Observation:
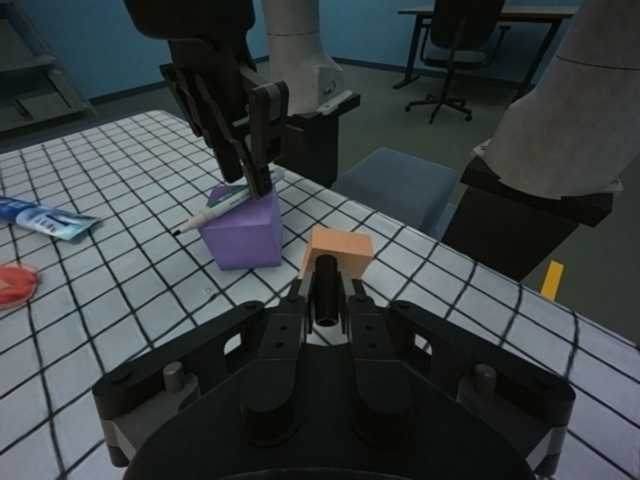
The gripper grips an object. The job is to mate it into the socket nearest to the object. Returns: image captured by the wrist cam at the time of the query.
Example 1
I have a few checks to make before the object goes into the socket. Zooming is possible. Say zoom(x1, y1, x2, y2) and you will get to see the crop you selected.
zoom(250, 230, 380, 360)
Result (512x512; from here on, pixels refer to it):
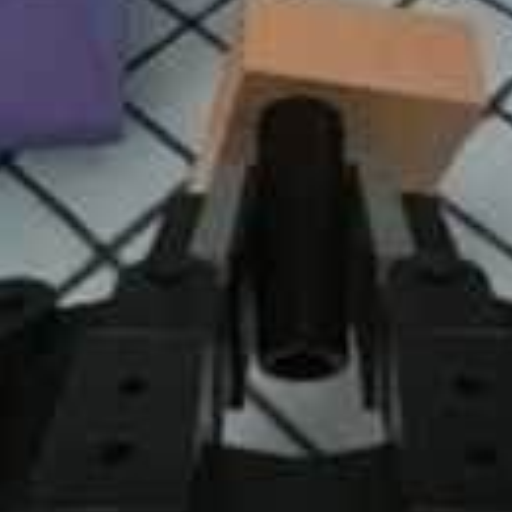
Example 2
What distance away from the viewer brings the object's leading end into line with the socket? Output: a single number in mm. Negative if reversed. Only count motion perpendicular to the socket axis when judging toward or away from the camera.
6.0
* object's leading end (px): (300, 127)
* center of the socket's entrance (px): (299, 124)
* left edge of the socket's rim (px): (254, 125)
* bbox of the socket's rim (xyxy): [254, 96, 344, 151]
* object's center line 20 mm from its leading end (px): (301, 232)
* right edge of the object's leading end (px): (345, 127)
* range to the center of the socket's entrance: 16.8 cm
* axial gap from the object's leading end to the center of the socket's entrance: 5.2 mm
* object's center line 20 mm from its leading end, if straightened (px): (302, 230)
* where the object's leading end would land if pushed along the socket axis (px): (300, 103)
